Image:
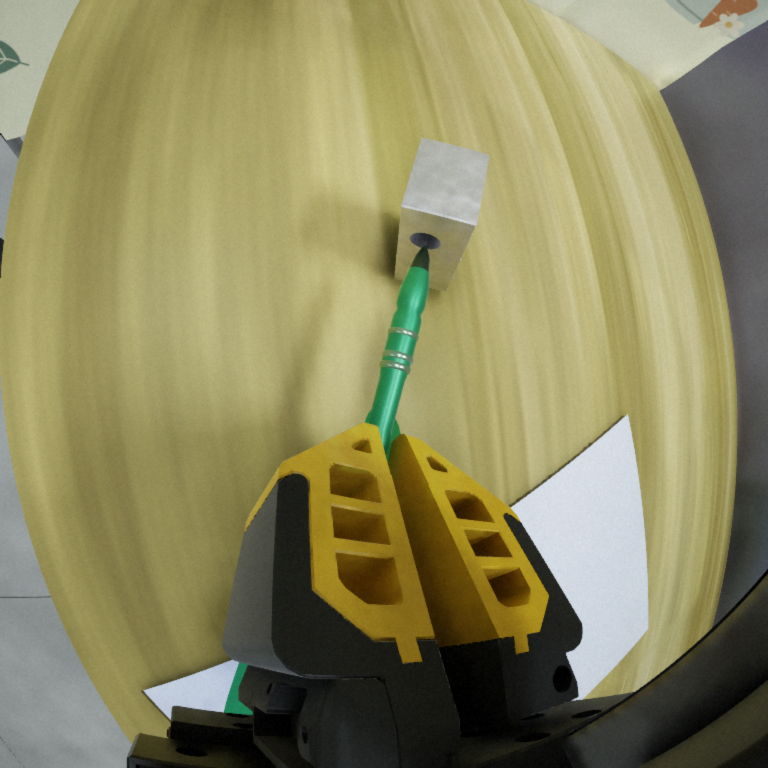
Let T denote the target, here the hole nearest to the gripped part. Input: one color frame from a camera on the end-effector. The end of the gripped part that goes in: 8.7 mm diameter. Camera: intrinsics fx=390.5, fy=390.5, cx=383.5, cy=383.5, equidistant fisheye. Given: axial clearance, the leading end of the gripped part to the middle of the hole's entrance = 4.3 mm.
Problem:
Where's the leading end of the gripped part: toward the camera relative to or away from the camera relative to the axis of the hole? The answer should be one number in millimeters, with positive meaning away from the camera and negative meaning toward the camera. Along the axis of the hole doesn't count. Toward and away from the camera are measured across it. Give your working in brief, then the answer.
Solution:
Leading end at [424, 247], hole at [425, 241]
Gap along the axis ≈ 4.3 mm
Pushed straight in, it lands at [427, 236]
Its miss has a component of 5.7 px toward the camera
Scale that way ≈ 1.5 px/mm
Offset = 5.7 / 1.5 = 3.8 mm
Answer: -3.8
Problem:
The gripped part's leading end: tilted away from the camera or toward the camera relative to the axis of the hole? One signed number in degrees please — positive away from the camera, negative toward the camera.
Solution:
0
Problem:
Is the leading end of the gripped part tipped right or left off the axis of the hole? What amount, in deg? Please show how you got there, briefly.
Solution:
Leading end at [424, 247]
50 mm back along its center line: [386, 401]
If it were straight, that would be at [386, 401]
The difference has a component of 0.5 px right
At about 3.52 px/mm, that's 0.5 / 3.52 = 0.1 mm
Its rear end leans asin(0.1 / 50) = 0° that way
Answer: 0°
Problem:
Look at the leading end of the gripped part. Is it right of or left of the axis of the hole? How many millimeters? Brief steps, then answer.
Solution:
Leading end at [424, 247], hole at [425, 241]
Gap along the axis ≈ 4.3 mm
Pushed straight in, it lands at [427, 236]
Its miss has a component of 1.2 px right
Scale that way ≈ 3.08 px/mm
Offset = 1.2 / 3.08 = 0.4 mm
Answer: right, 0.4 mm
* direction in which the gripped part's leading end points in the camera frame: [0.24, -0.96, 0.14]
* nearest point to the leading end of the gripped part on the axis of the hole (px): [422, 252]
